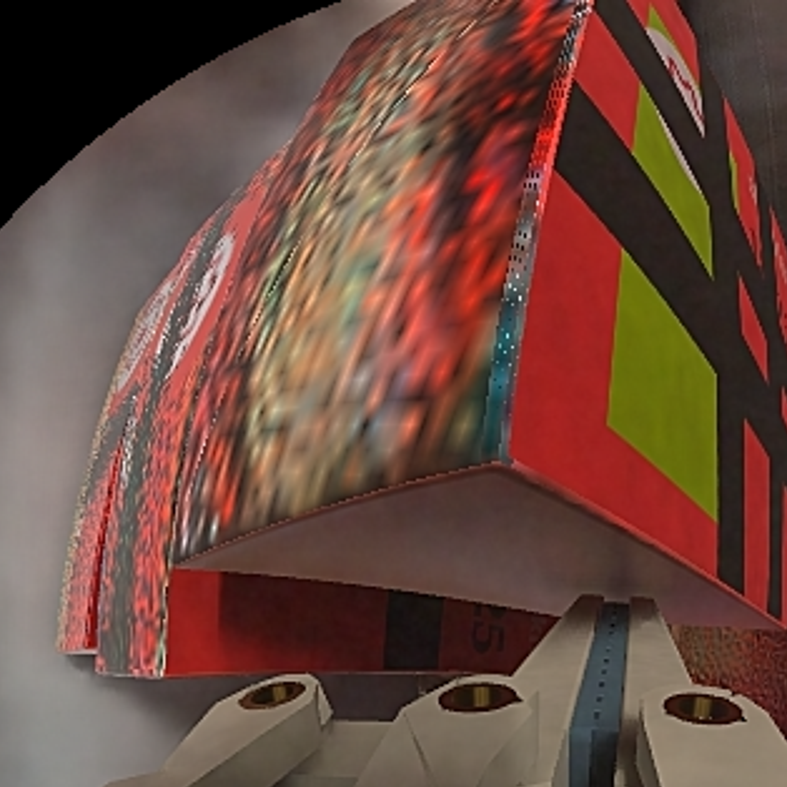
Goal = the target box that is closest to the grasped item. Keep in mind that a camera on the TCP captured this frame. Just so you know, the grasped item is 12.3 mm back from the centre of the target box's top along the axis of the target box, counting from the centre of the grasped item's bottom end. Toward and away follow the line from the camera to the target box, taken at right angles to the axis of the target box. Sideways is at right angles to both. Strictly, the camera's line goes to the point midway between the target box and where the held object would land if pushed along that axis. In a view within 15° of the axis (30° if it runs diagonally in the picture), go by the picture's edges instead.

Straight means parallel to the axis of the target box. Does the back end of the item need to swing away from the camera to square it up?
No
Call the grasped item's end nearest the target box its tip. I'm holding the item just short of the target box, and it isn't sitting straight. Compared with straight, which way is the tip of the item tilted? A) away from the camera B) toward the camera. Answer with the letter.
B
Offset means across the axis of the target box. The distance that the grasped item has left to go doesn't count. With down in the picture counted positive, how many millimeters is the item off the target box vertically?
-16 mm
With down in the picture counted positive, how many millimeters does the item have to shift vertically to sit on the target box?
16 mm
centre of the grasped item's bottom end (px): [480, 343]
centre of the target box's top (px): [446, 425]
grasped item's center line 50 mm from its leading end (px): [707, 293]
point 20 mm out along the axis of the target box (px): [515, 408]
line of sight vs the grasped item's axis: 55°
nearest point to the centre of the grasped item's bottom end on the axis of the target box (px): [487, 414]
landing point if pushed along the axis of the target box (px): [439, 358]
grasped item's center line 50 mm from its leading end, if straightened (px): [703, 294]
